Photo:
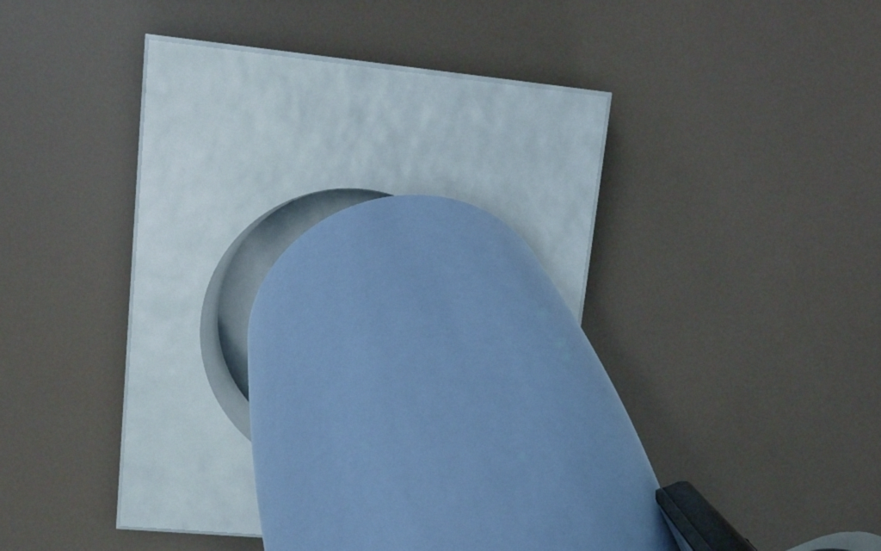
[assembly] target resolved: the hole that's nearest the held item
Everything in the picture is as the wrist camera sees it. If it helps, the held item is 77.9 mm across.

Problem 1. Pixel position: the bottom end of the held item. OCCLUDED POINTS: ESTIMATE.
(404, 336)
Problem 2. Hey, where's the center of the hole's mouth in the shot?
(350, 336)
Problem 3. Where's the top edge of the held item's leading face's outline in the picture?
(414, 193)
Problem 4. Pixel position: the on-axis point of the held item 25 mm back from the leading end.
(423, 395)
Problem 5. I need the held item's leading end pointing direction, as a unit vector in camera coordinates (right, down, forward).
[-0.21, -0.45, 0.87]
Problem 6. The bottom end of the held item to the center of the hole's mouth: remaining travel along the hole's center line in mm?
Unclear from nearly end-on: probably 11 to 32 mm. A look from the side would help.
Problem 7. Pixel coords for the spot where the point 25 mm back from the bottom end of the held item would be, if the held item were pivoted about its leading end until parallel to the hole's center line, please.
(409, 360)
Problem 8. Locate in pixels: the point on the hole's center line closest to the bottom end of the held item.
(348, 349)
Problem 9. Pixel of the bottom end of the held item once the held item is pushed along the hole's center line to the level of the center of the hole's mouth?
(402, 324)
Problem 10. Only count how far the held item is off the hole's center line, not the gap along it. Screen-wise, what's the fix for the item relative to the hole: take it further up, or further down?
Take it further down on the screen.
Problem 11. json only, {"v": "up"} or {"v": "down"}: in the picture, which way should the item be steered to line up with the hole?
{"v": "down"}
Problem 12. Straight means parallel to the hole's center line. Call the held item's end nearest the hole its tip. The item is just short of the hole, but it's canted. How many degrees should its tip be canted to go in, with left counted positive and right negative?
-7°
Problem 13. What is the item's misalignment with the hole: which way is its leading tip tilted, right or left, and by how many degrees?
Left, 7 degrees
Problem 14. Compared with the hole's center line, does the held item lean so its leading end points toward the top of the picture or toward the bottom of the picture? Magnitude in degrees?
up, 20 degrees
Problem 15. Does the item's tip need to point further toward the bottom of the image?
Yes
